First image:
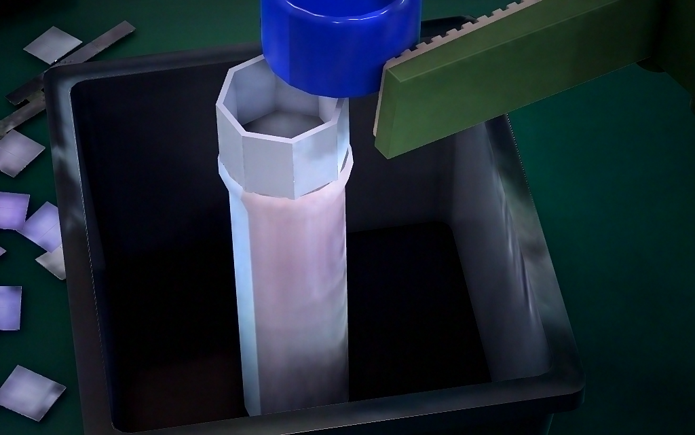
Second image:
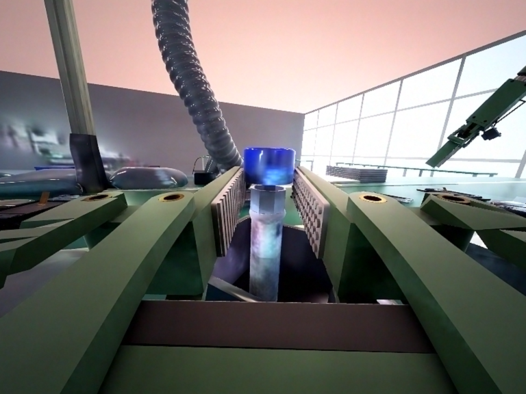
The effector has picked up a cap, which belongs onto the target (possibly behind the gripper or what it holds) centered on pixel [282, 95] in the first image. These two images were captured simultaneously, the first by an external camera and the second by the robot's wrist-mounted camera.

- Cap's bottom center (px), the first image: (340,42)
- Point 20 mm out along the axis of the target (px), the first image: (279,28)
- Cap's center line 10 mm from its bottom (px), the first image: (340,8)
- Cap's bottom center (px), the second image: (268,180)
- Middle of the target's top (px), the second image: (268,187)
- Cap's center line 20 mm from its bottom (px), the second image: (269,150)
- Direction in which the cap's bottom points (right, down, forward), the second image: [-0.03, 0.97, 0.26]
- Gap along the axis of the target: 7.8 mm
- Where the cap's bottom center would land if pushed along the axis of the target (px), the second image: (267,191)
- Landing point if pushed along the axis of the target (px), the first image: (341,67)
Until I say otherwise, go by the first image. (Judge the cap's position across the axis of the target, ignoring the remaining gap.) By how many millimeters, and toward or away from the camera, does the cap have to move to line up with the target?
8.0 mm toward the camera.
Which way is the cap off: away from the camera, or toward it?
away
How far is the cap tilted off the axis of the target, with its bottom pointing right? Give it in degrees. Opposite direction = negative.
-1
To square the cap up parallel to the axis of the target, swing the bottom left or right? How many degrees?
Right, 1°
